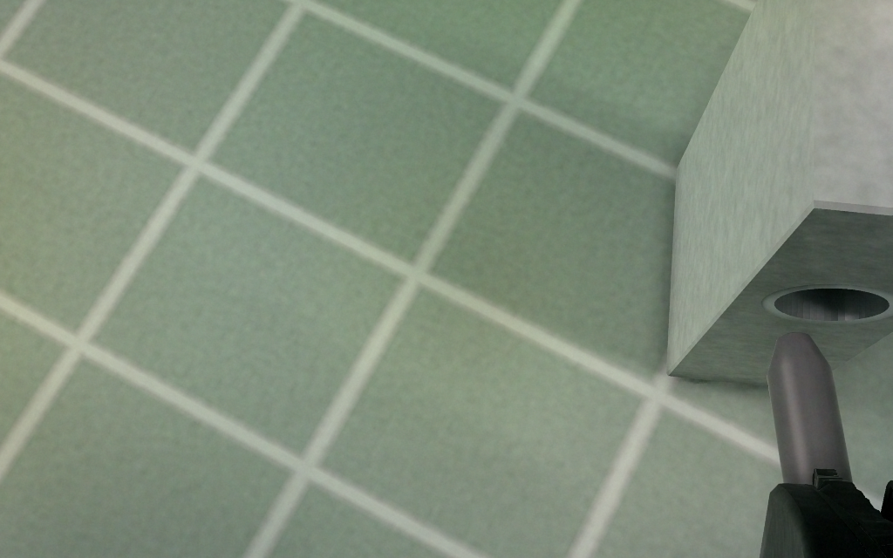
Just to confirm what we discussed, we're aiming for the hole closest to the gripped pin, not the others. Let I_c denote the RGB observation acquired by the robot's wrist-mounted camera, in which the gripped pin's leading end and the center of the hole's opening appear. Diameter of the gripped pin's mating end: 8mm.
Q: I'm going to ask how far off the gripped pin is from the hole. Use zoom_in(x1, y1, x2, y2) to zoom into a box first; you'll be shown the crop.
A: zoom_in(553, 190, 893, 530)
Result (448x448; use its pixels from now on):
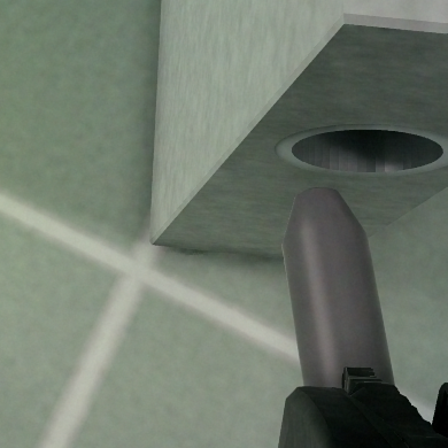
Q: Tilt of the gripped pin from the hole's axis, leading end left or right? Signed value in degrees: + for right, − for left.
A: -9
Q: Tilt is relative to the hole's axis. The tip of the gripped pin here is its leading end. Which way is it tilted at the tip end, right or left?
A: left
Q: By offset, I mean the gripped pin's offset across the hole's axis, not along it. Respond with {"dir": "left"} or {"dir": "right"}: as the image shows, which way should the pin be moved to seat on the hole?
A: {"dir": "right"}
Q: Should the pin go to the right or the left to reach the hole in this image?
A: The right
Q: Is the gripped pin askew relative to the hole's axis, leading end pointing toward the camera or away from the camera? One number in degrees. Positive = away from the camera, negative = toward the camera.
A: +5
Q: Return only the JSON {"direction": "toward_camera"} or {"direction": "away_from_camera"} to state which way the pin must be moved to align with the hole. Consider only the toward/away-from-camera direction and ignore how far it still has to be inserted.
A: {"direction": "toward_camera"}
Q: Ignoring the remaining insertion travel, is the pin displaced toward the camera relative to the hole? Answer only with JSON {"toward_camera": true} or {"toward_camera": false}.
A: {"toward_camera": false}
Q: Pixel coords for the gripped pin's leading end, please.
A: (316, 193)
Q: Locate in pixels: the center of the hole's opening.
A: (366, 151)
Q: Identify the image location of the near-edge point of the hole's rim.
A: (367, 129)
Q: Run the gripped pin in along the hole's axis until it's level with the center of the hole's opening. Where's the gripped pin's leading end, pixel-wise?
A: (316, 157)
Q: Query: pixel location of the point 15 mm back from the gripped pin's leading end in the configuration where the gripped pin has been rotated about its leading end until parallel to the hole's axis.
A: (314, 344)
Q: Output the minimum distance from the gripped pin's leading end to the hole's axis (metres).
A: 0.0051 m
